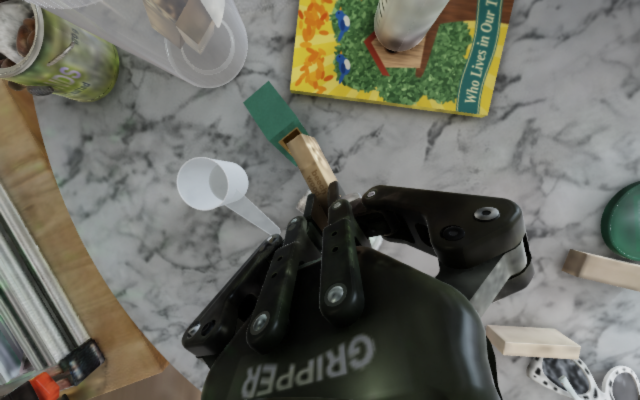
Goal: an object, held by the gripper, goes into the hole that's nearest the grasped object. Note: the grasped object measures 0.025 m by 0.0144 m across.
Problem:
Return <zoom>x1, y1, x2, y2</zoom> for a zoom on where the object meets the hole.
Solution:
<zoom>260, 60, 410, 210</zoom>
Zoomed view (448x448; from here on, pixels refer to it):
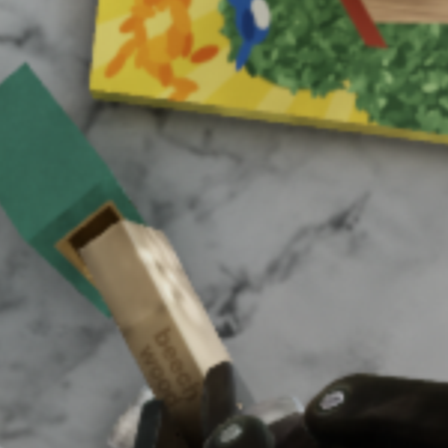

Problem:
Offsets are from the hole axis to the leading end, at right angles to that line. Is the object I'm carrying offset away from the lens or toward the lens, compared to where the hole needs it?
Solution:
It's offset toward the lens.

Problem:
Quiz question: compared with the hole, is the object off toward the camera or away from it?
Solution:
Toward it

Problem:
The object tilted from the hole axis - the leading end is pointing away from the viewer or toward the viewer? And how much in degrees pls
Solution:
Toward, 18 degrees

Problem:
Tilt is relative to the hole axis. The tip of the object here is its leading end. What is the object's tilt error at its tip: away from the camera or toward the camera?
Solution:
The tip is off by 18° toward the camera.

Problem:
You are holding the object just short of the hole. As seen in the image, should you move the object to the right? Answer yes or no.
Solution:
No

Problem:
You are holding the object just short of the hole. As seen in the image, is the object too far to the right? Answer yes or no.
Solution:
Yes

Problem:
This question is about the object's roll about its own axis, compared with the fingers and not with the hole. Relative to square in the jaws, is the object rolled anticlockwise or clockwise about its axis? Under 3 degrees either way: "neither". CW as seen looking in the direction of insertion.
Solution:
Anticlockwise

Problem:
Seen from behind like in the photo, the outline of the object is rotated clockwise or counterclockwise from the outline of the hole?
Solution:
counterclockwise

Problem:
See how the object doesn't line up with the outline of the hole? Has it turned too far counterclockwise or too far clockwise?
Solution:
counterclockwise

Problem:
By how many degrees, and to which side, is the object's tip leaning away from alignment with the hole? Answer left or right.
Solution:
9 degrees, right

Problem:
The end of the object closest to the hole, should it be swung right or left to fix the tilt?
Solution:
It should be swung left.

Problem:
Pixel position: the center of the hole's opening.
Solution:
x=105, y=250

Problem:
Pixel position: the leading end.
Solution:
x=122, y=240

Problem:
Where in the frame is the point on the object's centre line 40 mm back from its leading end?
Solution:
x=194, y=376

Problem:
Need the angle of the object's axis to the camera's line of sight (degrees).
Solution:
71 degrees

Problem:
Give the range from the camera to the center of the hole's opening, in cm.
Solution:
17.9 cm

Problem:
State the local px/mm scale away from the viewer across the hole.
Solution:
2.2

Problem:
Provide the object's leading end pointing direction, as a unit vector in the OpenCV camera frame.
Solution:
[-0.46, -0.89, 0.04]

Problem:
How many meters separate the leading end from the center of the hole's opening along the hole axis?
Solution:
0.008 m

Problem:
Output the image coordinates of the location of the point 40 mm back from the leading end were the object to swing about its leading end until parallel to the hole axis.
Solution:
x=206, y=352

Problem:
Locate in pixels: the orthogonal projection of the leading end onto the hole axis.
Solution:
x=119, y=269

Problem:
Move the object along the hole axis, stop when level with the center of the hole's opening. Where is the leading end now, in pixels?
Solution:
x=107, y=220
